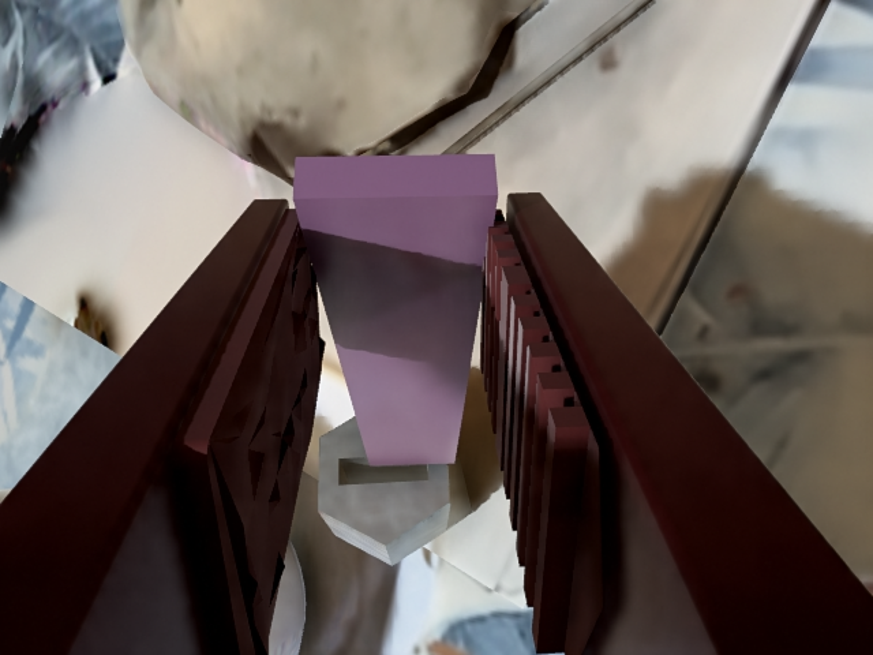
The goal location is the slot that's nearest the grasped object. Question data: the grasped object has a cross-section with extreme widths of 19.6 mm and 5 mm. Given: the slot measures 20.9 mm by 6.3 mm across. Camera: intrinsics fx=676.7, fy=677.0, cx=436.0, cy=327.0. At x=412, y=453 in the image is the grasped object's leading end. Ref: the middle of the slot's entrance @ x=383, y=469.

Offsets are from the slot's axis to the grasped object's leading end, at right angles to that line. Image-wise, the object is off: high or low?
High

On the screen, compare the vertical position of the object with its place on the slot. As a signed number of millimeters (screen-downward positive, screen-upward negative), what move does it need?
+3 mm

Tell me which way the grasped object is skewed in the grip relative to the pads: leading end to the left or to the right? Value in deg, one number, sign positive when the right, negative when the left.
0

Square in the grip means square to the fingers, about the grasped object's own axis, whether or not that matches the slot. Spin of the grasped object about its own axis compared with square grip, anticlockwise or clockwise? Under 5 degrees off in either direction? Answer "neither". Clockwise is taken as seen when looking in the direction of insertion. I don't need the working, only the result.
neither

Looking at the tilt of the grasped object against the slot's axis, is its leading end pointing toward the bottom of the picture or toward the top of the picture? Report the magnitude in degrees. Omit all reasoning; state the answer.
0 degrees
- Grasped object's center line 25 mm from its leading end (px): x=410, y=420
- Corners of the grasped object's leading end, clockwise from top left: x=369, y=444, x=453, y=442, x=454, y=463, x=369, y=465
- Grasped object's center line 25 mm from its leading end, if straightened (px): x=409, y=419
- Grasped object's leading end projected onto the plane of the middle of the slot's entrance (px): x=412, y=457
